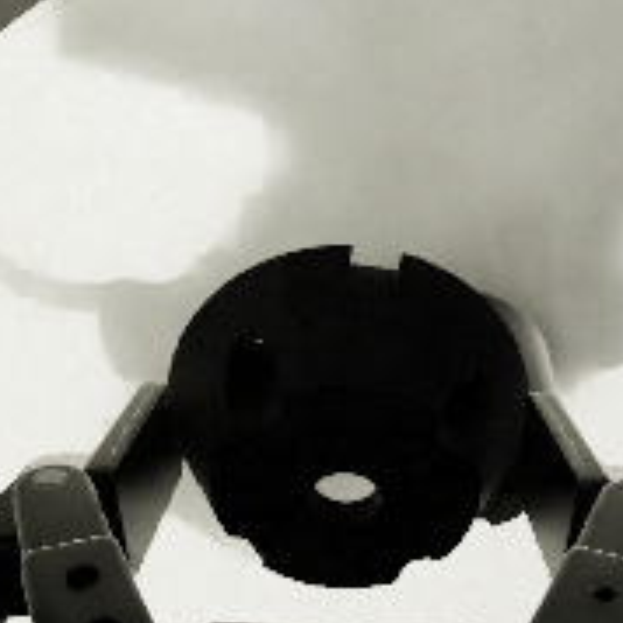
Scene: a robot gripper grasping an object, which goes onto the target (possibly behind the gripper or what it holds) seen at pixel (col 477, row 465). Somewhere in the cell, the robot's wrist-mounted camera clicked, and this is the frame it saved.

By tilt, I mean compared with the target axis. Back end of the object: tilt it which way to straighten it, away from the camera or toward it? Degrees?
Away from the camera, 2°
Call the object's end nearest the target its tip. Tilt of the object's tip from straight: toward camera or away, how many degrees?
Away, 2°
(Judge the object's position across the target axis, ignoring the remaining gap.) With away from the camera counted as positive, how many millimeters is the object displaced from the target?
-35 mm
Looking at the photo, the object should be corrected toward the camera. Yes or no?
No
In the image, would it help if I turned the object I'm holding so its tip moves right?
No
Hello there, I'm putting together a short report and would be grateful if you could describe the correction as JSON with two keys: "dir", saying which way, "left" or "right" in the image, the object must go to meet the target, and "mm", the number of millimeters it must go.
{"dir": "right", "mm": 25}
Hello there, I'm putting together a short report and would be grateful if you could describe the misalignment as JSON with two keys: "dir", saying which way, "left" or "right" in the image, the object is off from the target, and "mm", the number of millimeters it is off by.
{"dir": "left", "mm": 25}
